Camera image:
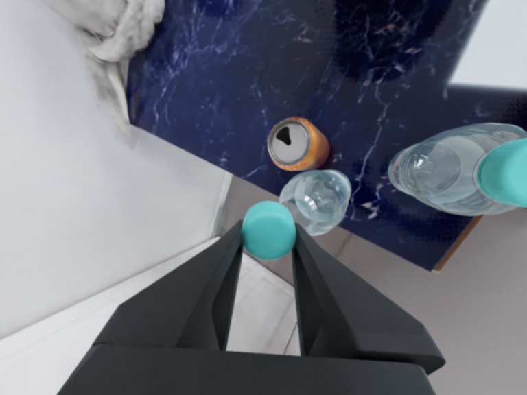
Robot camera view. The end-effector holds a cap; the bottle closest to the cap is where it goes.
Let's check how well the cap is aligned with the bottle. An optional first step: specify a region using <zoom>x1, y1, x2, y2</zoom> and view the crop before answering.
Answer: <zoom>210, 130, 350, 270</zoom>
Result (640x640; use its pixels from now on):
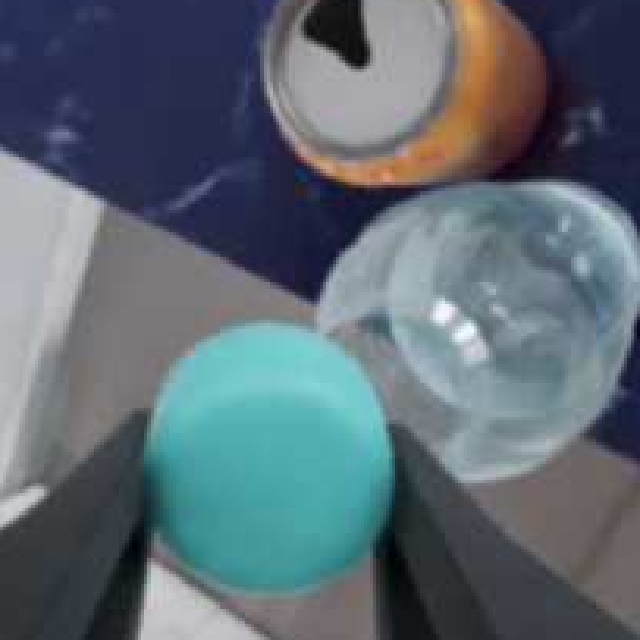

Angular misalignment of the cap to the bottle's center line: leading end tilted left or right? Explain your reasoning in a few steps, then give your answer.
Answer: Leading end at x=266, y=432
10 mm back along its center line: x=267, y=466
If it were straight, that would be at x=232, y=454
The difference has a component of 31.4 px right
At about 7.22 px/mm, that's 31.4 / 7.22 = 4.3 mm
Its tail end leans asin(4.3 / 10) = 25° that way, so its leading end points left
Answer: Left

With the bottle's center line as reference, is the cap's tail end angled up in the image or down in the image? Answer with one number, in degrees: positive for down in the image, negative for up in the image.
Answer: 7
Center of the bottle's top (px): x=397, y=382
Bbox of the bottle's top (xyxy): [309, 287, 495, 474]
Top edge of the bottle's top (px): x=400, y=287
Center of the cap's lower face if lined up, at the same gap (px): x=321, y=439
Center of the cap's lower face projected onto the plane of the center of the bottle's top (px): x=353, y=378
